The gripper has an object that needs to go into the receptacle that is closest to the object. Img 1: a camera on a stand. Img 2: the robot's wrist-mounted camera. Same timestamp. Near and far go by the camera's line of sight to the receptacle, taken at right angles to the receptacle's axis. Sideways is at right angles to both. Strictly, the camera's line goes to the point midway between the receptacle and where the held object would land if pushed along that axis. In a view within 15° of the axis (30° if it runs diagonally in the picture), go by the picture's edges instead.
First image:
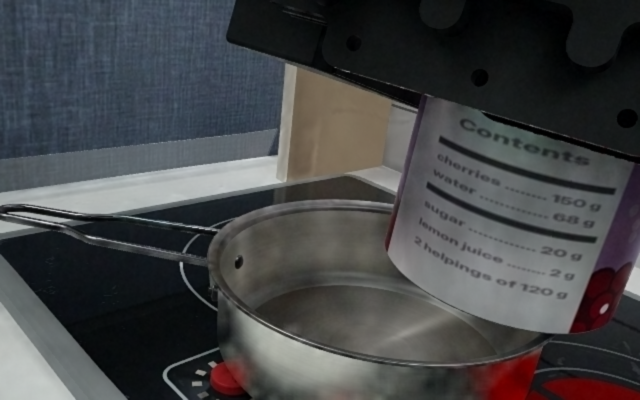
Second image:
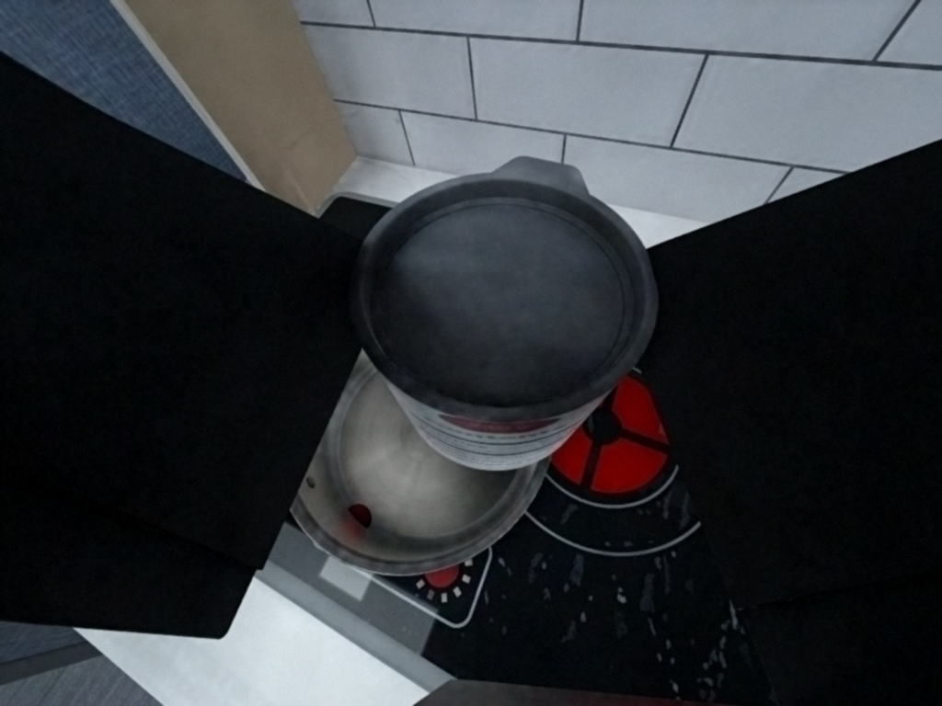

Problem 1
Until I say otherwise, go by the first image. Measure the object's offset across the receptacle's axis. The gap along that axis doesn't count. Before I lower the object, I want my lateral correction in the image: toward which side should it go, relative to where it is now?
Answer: The left.
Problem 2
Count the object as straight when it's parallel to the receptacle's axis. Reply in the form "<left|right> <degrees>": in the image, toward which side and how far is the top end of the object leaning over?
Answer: right 5
